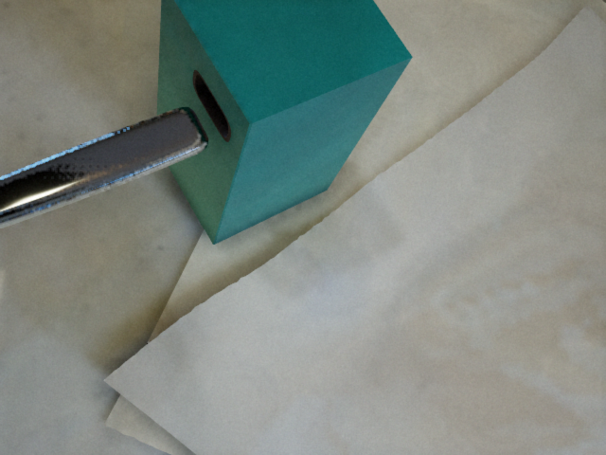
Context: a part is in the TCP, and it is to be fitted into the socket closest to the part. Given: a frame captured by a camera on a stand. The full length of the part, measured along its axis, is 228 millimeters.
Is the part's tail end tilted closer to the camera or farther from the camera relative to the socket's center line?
Farther
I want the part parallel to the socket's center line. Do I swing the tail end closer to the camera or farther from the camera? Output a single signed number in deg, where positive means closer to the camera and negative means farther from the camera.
5
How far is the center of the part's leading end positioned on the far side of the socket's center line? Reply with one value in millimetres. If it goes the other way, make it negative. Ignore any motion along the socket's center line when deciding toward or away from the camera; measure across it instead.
0.1
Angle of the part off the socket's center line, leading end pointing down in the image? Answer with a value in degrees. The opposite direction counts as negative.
1
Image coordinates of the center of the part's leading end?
[201, 125]
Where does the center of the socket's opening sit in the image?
[211, 106]
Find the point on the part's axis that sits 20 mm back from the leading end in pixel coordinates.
[135, 151]
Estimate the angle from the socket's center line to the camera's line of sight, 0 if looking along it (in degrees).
71
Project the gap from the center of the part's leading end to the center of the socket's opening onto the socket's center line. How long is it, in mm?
4.9 mm
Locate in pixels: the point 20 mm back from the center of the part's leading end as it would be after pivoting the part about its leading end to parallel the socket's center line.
[136, 151]
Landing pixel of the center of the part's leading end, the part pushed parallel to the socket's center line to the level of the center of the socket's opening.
[216, 119]
